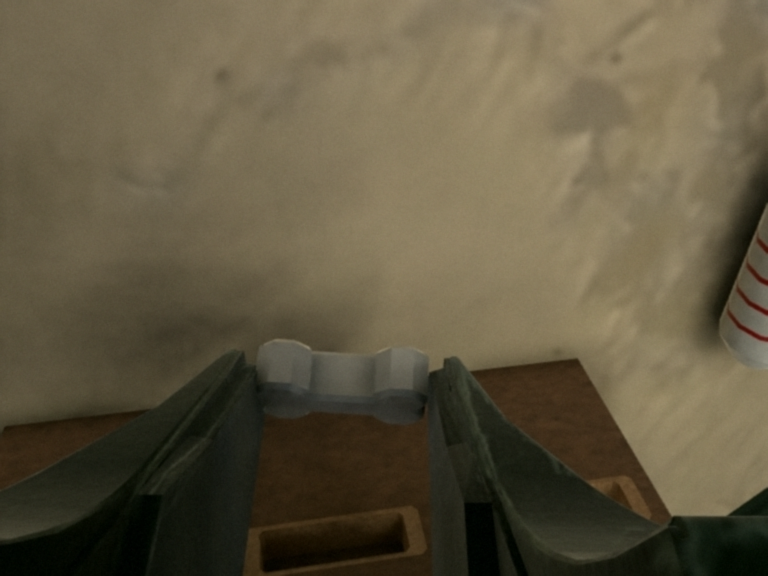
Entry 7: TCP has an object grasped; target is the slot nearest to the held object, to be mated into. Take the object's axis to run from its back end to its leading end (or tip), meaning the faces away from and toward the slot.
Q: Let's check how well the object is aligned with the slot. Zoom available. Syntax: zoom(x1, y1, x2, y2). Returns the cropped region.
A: zoom(120, 156, 540, 576)
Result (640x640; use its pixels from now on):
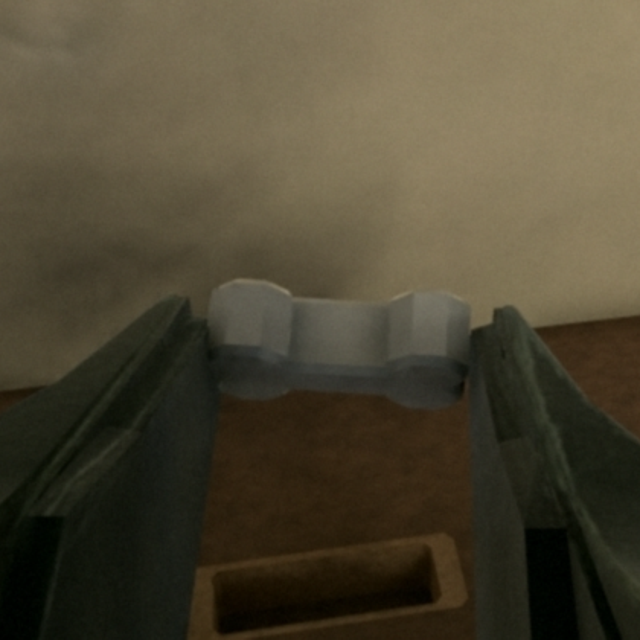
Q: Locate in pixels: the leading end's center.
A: (341, 370)
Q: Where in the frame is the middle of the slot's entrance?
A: (325, 586)
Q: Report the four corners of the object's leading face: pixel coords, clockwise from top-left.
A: (236, 329), (452, 341), (449, 413), (227, 400)
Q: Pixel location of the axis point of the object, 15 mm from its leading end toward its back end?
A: (338, 325)
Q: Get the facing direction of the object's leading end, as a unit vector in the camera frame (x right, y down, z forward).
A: [-0.02, 0.49, 0.87]
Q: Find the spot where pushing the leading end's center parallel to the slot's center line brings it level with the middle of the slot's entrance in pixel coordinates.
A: (350, 550)
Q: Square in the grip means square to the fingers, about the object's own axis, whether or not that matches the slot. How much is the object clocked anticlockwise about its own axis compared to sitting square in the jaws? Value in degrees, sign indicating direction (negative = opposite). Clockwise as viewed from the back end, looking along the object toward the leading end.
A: -2
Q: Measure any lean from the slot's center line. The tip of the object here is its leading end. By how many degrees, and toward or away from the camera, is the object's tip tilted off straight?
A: 26 degrees, away from the camera.
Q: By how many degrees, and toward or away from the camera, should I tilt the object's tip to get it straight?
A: 26 degrees, toward the camera.
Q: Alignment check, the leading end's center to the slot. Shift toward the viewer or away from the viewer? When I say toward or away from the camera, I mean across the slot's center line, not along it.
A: Toward
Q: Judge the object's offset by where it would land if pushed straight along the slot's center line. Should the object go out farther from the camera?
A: No
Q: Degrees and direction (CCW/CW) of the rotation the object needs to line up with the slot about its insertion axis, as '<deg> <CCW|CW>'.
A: 12 CCW
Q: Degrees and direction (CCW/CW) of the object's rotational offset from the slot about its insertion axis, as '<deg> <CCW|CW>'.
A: 12 CW
